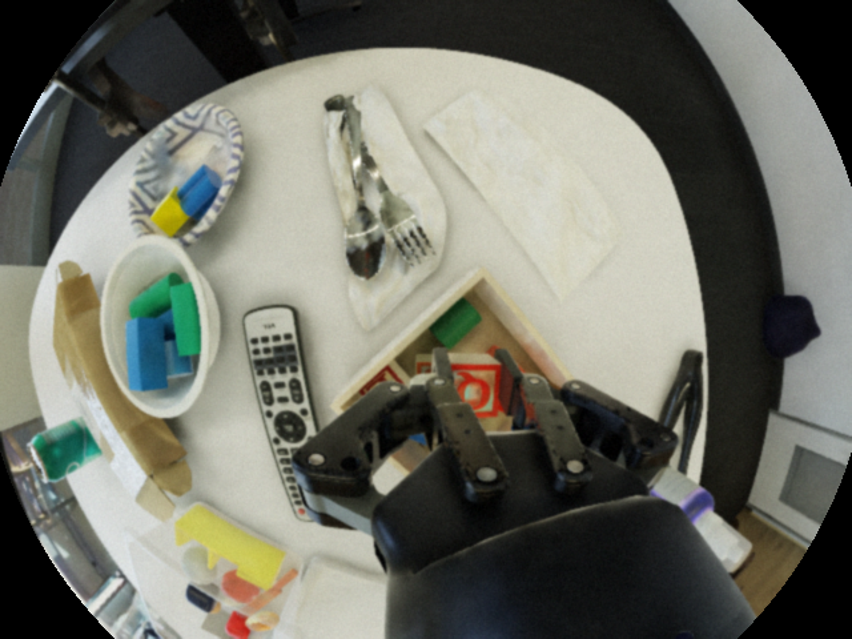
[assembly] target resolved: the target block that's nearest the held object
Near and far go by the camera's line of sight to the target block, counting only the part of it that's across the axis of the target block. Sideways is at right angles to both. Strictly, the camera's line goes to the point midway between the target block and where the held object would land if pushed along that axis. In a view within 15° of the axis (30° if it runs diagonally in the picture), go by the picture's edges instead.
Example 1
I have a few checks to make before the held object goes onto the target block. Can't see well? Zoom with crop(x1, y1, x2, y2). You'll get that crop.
crop(380, 300, 520, 440)
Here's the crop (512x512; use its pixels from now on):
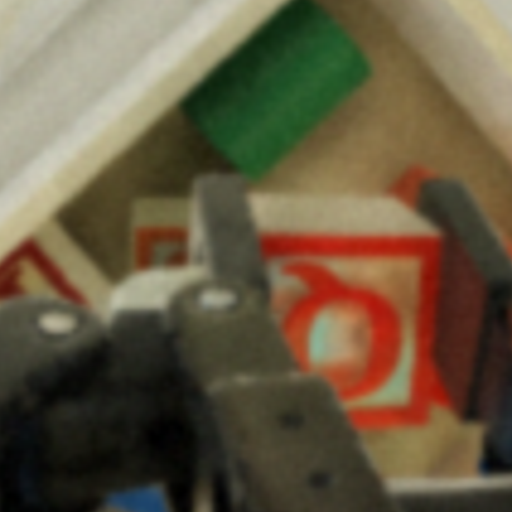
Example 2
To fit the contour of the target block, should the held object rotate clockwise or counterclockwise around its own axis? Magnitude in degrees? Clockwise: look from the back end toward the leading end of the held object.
0°
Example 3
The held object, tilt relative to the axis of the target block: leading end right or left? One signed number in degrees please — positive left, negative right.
0
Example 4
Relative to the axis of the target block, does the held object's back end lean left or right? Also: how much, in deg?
0°
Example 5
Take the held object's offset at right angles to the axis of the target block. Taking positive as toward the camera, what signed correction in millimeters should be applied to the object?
-5 mm
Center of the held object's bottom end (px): (305, 282)
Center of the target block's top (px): (207, 298)
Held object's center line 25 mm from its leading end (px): (334, 325)
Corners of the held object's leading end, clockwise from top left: (221, 192), (397, 195), (384, 366), (213, 366)
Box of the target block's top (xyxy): [130, 224, 285, 368]
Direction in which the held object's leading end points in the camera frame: [-0.05, -0.07, 1.00]
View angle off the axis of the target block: 17°
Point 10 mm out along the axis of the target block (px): (212, 312)
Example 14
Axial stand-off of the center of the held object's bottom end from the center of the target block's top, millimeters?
Unclear at this size: probably 22 to 45 mm. A closer look would help.
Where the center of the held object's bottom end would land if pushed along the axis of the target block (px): (275, 237)
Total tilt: 0°
